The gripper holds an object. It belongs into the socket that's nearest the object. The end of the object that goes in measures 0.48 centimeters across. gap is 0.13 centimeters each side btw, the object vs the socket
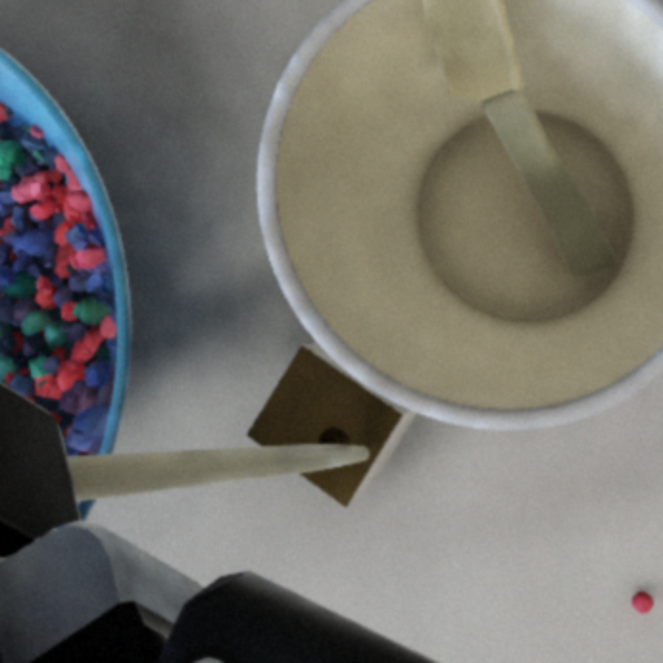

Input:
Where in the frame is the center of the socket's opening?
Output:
(334, 443)
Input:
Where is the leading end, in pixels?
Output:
(363, 453)
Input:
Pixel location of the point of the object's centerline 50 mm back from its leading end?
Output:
(306, 458)
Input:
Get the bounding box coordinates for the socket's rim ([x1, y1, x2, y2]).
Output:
[318, 427, 349, 460]
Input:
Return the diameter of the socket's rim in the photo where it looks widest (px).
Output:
33 px
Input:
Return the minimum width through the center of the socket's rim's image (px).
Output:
31 px
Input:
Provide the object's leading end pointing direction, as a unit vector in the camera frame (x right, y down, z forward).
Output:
[0.30, 0.27, 0.92]
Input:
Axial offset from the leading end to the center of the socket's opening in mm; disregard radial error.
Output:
Hard to tell when looking along the axis: about 0 to 18 mm. A side view would settle it.
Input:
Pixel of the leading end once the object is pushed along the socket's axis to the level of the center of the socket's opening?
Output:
(365, 451)
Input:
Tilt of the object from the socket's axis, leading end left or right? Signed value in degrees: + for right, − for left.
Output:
3
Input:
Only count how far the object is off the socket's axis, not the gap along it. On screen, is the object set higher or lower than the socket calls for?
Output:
lower
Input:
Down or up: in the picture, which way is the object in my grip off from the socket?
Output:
down
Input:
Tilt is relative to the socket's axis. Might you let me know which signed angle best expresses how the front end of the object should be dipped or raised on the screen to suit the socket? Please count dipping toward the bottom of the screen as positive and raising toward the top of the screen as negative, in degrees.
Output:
-5°
